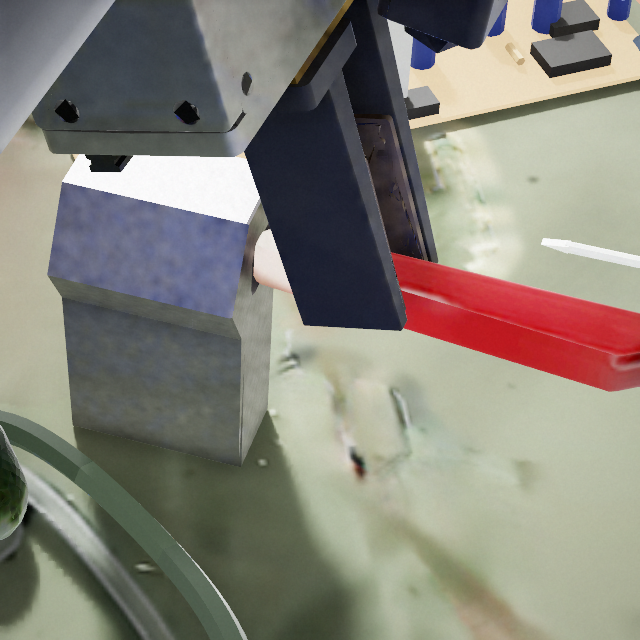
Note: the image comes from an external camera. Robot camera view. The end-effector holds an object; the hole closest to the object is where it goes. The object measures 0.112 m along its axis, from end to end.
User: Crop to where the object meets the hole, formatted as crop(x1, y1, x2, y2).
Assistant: crop(190, 120, 480, 410)
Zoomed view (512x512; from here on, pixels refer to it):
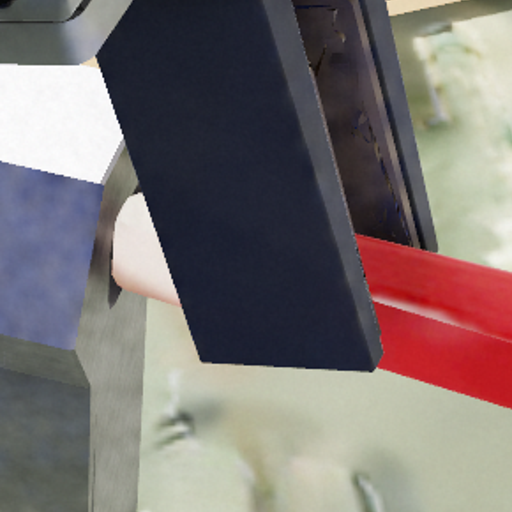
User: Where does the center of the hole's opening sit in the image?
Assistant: x=126, y=244
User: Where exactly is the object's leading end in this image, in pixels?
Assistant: x=116, y=236
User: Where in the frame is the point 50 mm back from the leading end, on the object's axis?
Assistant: x=462, y=325
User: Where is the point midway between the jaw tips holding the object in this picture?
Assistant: x=319, y=299
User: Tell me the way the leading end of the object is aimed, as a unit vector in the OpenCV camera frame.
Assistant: [-0.95, -0.25, 0.18]
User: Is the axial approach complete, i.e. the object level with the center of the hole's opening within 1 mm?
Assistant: Yes
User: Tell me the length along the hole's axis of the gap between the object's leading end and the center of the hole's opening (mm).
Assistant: 0 mm
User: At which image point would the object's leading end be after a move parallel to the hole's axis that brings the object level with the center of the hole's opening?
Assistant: x=114, y=235
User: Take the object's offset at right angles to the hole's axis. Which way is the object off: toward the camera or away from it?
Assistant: Toward the camera, 9 mm.
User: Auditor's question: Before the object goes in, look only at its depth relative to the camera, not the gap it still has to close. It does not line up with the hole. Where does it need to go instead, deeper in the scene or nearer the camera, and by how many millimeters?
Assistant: Deeper in the scene, 9 mm
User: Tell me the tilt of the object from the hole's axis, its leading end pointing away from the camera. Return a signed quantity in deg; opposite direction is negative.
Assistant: +0.3
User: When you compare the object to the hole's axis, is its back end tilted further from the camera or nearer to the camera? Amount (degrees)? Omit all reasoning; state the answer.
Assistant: Nearer, 0.3 deg
